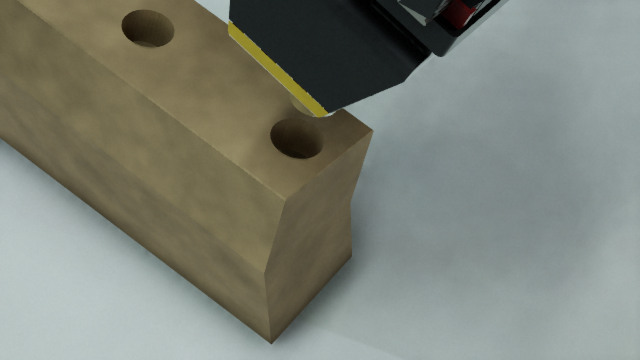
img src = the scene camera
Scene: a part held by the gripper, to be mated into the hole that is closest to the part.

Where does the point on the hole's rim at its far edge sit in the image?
[302, 119]
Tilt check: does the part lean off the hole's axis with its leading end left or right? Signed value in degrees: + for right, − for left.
-0.3
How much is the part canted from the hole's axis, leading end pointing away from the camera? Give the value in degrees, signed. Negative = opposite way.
-0.5
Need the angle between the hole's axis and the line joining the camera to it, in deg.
44.7
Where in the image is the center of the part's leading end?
[314, 99]
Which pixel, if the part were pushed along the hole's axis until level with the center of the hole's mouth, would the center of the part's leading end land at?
[308, 121]
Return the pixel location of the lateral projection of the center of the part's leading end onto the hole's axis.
[303, 116]
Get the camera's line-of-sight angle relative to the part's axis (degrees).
46.3
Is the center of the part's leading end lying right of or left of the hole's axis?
Right
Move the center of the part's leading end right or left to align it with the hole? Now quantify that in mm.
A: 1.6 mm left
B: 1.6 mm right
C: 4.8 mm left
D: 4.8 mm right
A
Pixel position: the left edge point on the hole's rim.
[270, 130]
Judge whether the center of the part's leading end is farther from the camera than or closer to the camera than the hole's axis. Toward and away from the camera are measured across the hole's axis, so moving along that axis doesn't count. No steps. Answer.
Farther
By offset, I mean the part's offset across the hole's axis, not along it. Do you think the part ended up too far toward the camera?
No
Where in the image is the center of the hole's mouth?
[297, 138]
